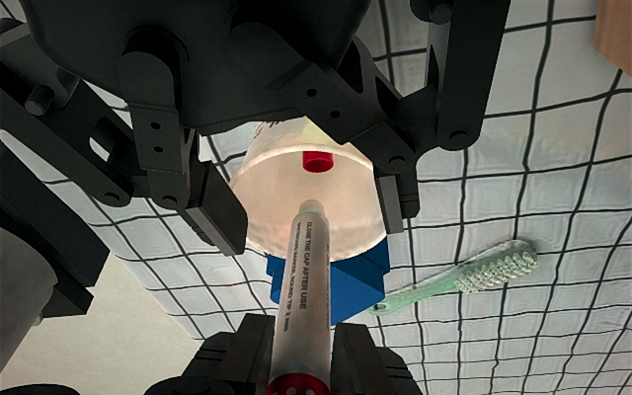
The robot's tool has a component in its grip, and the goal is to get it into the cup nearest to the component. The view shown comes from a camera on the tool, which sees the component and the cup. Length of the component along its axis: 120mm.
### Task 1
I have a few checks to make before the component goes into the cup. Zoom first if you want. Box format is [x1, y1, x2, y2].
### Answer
[130, 60, 430, 360]
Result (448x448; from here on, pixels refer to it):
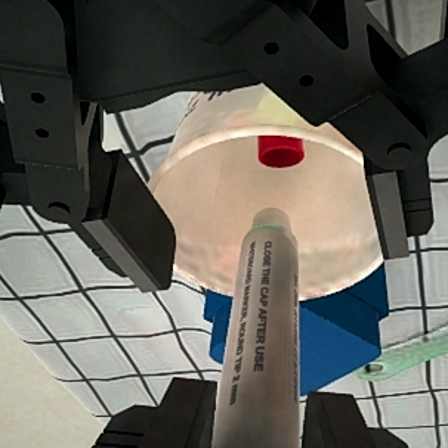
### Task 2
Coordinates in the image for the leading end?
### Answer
(271, 224)
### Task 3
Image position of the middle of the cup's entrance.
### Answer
(271, 227)
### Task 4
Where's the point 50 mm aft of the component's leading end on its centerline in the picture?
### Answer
(263, 330)
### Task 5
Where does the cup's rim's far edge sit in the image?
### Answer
(267, 298)
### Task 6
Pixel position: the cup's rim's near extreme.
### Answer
(276, 134)
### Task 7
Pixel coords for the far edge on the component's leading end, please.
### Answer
(270, 242)
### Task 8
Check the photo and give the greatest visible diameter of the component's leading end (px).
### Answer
40 px
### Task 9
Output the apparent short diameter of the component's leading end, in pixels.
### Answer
35 px
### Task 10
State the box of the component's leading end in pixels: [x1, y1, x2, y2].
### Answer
[251, 206, 291, 241]
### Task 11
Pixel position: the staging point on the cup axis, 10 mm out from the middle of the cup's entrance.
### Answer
(269, 253)
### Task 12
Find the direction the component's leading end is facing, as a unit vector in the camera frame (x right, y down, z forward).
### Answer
[0.03, -0.43, 0.90]
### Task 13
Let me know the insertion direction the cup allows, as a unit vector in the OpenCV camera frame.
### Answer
[0.03, -0.72, 0.70]
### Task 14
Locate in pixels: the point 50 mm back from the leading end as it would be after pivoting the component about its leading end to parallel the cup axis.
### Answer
(262, 384)
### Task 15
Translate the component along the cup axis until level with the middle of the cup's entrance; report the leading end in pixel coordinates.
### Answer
(272, 216)
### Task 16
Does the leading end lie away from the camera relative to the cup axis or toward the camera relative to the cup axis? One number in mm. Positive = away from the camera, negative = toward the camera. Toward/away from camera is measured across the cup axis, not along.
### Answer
-4.7
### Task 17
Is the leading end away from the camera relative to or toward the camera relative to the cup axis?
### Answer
Toward
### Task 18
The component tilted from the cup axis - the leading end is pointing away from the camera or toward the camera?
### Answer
Away
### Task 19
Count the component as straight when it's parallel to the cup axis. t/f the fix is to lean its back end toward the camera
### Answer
false
